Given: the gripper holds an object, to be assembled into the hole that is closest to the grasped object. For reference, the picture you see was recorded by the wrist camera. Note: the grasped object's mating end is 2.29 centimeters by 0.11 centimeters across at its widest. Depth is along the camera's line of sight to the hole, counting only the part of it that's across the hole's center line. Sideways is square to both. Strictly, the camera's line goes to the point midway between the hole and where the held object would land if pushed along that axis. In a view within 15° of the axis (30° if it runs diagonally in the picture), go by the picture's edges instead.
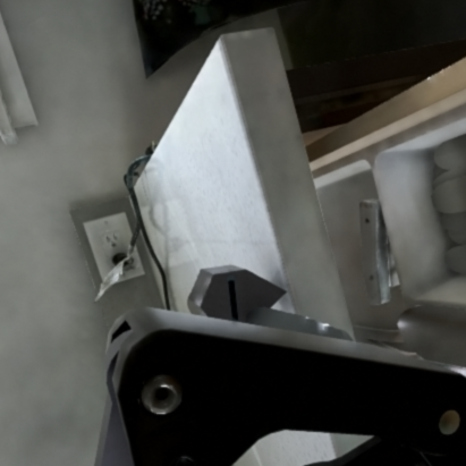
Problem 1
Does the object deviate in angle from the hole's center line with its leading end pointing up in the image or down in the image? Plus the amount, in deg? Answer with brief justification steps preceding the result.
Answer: Leading end at [245, 322]
10 mm back along its center line: [252, 325]
If it were straight, that would be at [251, 326]
The difference has a component of 1.7 px up in the image
At about 1.78 px/mm, that's 1.7 / 1.78 = 1.0 mm
Its tail end leans asin(1.0 / 10) = 6° that way, so its leading end points down in the image
So: down, 6°

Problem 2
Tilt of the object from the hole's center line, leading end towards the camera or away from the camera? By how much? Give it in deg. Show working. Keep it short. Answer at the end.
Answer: If it were straight, the object would be seen about 23° from end-on
It's seen about 26° from end-on
Its tail end leans 26 - 23 = 3° away from the camera, so its leading end points towards the camera
So: towards, 3°

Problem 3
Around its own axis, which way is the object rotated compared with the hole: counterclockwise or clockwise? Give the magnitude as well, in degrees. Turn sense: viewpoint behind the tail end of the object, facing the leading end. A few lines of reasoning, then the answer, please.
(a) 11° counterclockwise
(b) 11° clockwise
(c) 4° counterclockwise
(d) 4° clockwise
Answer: Across its leading end, its midline runs from [244, 329] to [245, 315]
Matched to the hole, that would run from [246, 329] to [244, 315]
So it's rolled about 11° clockwise
So: b

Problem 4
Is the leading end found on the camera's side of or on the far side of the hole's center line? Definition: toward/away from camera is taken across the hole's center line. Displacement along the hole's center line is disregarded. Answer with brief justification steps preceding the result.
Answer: Leading end at [245, 322], hole at [233, 301]
Gap along the axis ≈ 15.5 mm
Pushed straight in, it lands at [236, 317]
Its miss has a component of 11.1 px away from the camera
Scale that way ≈ 1.53 px/mm
Offset = 11.1 / 1.53 = 7.3 mm
So: far side

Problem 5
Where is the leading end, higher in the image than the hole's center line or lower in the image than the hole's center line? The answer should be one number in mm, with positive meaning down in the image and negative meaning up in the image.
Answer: +7.6
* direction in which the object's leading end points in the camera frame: [-0.46, -0.09, 0.88]
